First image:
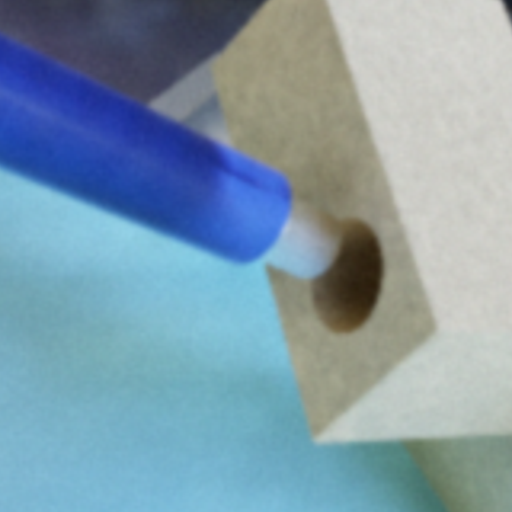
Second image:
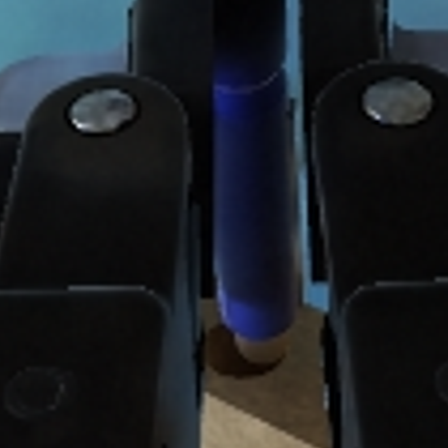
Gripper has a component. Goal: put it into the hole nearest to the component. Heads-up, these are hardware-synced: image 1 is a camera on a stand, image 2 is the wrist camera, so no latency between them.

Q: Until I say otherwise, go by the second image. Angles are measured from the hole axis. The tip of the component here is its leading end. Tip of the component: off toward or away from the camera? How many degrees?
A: Away, 15.6°

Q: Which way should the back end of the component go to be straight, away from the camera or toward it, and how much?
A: Away from the camera, 15.6 degrees.

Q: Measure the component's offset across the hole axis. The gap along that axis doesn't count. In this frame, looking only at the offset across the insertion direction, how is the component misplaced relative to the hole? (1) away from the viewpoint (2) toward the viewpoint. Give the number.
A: 2

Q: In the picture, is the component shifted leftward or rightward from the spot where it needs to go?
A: It's shifted rightward.

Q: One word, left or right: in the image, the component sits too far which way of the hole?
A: right
